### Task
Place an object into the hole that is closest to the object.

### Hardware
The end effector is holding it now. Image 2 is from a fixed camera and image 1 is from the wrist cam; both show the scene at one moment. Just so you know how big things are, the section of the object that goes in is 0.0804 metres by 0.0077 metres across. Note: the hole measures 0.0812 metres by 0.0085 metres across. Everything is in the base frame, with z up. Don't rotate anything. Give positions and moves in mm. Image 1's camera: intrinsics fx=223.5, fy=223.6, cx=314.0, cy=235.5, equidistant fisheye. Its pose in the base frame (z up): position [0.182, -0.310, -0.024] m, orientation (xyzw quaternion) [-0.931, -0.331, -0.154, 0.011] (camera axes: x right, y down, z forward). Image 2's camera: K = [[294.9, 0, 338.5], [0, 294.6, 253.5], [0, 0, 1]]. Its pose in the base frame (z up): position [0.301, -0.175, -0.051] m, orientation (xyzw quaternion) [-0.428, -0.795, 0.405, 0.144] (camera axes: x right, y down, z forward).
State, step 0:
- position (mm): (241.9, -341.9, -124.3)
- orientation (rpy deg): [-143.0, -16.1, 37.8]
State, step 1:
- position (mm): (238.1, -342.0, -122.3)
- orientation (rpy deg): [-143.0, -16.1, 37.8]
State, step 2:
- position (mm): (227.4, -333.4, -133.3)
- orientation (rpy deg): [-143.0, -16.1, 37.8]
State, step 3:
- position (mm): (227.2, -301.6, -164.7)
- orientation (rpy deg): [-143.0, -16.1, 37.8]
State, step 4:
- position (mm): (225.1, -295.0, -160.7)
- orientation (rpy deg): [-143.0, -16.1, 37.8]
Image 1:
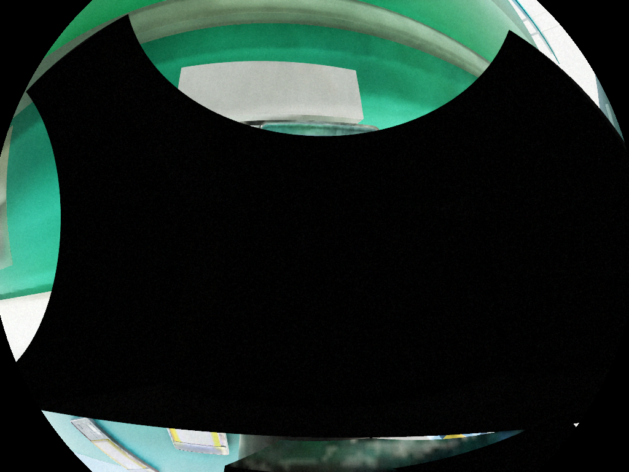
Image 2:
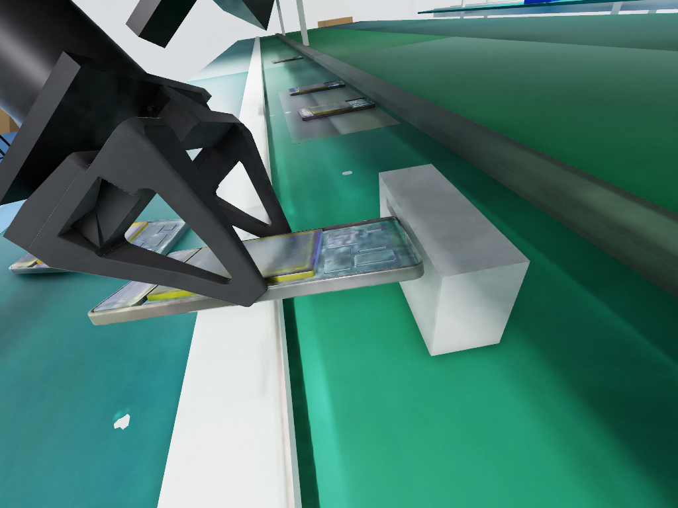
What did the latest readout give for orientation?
[-143.0, -16.1, 37.8]
